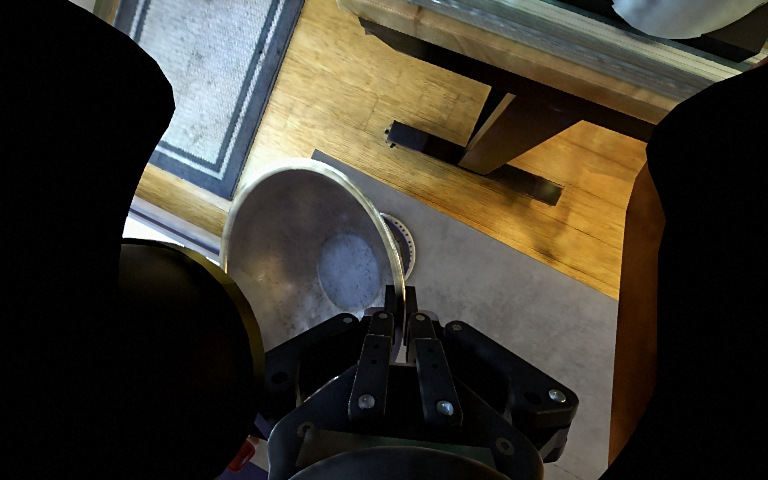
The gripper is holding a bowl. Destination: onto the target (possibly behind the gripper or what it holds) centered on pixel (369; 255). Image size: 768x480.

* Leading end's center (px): [346, 269]
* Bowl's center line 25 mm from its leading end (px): [331, 273]
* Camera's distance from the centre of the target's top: 31.6 cm

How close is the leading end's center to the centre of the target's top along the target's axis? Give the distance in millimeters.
Can't tell exactly from nearly end-on: roughly 28 to 60 mm. A look from the side would settle it.
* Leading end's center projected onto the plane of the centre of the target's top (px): [354, 263]
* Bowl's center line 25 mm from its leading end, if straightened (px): [340, 274]
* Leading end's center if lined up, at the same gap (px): [363, 260]

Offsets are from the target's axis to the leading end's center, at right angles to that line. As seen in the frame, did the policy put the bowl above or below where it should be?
Below

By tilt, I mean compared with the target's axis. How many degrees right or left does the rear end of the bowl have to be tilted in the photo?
23° right.

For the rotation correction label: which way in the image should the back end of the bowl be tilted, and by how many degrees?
Right, 23°
